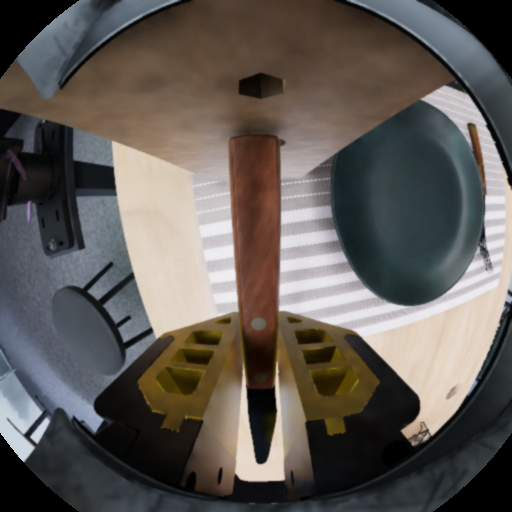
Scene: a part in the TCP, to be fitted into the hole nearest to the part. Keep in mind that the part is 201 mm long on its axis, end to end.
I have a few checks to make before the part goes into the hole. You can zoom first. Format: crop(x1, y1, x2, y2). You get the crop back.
crop(140, 80, 380, 320)
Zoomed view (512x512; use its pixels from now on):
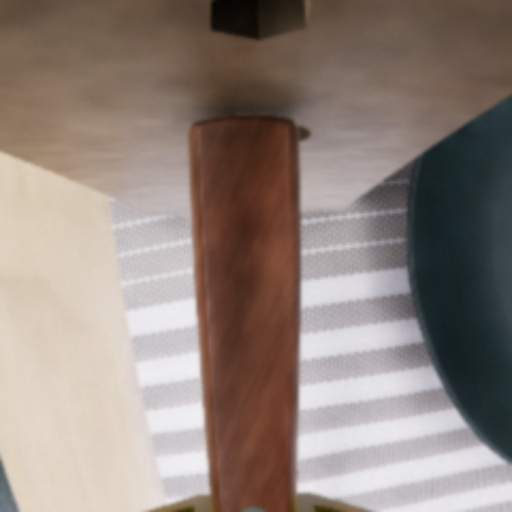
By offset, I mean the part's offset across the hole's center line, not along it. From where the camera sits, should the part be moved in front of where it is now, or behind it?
behind
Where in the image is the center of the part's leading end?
[242, 116]
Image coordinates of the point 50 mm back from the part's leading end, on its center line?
[252, 437]
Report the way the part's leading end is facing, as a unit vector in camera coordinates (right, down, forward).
[-0.03, -0.97, -0.23]
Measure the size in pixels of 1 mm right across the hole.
5.7
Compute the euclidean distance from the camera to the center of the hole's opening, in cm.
8.4 cm
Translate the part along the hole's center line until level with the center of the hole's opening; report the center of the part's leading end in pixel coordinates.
[242, 113]
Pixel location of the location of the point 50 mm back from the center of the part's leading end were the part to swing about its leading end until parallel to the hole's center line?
[252, 438]
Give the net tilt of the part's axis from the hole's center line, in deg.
0°
